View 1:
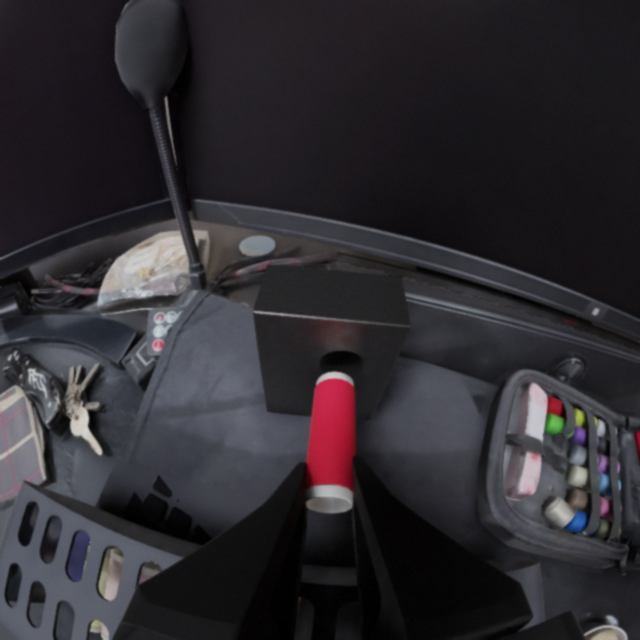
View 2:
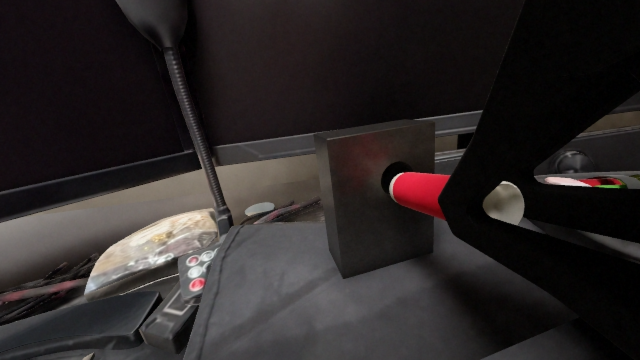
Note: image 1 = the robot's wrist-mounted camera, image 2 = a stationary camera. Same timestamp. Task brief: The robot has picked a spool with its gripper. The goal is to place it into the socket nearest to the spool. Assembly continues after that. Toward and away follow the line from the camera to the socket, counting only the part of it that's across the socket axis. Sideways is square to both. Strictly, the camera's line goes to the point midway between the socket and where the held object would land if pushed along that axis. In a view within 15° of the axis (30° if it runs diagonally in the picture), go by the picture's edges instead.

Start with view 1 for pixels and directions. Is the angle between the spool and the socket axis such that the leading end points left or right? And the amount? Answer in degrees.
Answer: 0.0°

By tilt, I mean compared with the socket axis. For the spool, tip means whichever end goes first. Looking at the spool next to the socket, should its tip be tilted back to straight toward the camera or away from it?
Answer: Its tip should be tilted back toward the camera.

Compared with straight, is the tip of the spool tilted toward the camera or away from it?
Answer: The tip is tilted 11.3° away from the camera.

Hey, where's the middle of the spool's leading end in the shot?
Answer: [335, 384]

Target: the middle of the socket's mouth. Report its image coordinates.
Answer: [341, 364]

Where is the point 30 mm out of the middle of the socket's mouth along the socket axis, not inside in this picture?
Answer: [339, 423]

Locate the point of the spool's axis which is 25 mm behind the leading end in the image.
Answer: [332, 429]

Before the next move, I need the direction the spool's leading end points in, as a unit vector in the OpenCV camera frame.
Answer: [0.07, -0.57, 0.82]

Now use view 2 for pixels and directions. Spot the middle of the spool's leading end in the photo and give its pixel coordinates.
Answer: [403, 188]

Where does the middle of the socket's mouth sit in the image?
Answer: [397, 179]

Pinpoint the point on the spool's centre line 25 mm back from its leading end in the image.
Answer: [433, 194]

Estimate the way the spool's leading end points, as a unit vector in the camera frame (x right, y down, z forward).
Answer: [-0.19, -0.08, 0.98]

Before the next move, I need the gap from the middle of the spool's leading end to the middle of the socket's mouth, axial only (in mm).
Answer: 10.0

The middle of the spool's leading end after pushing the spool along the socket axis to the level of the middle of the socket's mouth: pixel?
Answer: [393, 183]

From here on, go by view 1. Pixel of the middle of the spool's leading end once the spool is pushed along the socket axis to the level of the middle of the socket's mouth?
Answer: [335, 366]

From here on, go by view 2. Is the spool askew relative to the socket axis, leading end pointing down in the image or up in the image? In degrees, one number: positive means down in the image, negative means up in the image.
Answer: 8.6

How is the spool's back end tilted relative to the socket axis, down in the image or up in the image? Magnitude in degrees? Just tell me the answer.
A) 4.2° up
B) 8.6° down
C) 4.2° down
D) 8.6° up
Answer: D
